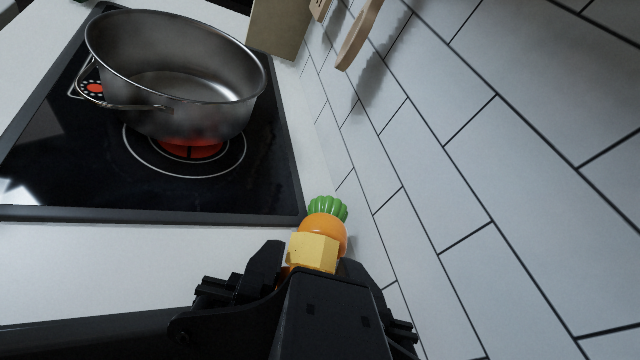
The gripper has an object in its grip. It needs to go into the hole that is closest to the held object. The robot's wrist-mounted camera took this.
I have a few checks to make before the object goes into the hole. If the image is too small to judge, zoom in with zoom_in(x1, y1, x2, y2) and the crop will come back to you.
zoom_in(220, 150, 360, 290)
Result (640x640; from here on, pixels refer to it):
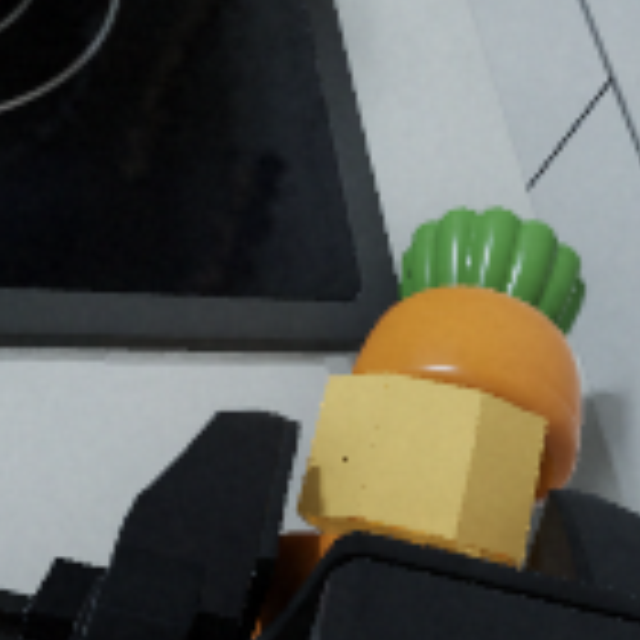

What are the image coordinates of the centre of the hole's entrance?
(453, 455)

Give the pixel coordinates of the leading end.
(437, 407)

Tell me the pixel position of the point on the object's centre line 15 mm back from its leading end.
(414, 520)

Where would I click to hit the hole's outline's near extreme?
(467, 398)

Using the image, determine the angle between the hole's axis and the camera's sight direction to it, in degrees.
58.5°

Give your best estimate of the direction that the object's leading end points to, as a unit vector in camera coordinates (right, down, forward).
[0.20, -0.89, 0.41]

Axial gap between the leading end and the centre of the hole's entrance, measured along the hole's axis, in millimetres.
6.2 mm

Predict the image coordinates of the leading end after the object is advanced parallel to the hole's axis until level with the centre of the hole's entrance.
(447, 370)

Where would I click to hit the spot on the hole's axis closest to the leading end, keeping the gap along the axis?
(444, 491)

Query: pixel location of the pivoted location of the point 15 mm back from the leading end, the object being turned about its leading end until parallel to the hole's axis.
(413, 506)

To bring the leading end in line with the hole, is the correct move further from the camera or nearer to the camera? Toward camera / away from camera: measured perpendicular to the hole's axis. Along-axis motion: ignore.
further

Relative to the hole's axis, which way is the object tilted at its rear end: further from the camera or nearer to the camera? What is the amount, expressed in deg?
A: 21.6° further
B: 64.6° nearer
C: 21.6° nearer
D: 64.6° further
A

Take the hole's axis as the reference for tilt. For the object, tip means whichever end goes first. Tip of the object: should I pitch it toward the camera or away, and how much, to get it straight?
Away, 21.6°

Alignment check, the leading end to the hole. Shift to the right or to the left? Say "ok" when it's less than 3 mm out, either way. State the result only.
right
